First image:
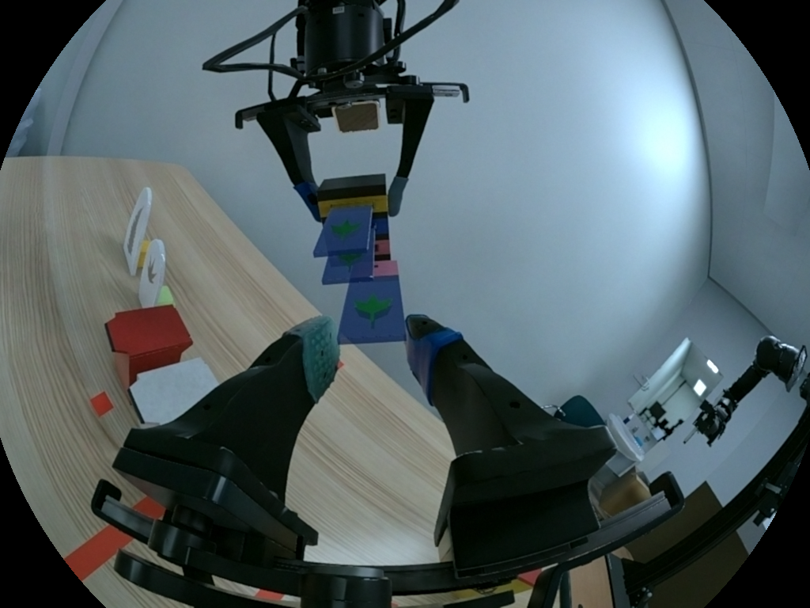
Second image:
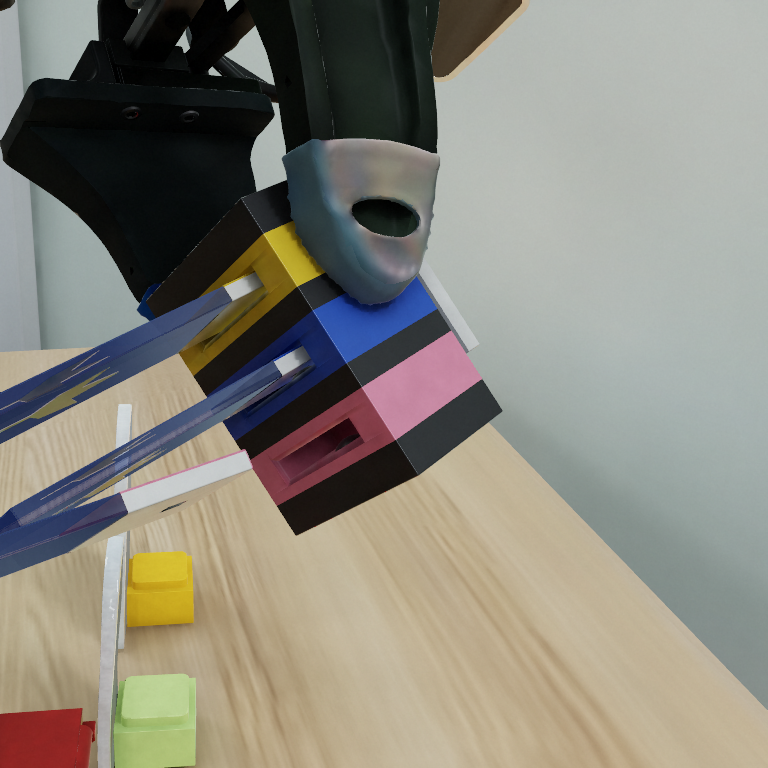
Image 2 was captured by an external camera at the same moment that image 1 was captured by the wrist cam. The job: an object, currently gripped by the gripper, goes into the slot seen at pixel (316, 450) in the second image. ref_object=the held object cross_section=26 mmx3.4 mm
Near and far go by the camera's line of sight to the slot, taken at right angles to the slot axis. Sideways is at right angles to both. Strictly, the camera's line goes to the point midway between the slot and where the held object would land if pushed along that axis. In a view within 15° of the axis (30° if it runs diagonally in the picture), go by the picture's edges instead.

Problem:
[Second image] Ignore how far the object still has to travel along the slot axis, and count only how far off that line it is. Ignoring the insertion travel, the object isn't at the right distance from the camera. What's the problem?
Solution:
It's too close to the camera.

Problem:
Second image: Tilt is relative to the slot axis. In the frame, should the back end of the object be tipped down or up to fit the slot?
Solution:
down

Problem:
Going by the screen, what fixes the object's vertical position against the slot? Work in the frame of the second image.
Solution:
Bring it lower

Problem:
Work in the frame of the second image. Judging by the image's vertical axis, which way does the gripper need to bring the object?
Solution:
Down

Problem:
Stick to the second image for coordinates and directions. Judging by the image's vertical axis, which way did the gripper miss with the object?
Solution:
Up
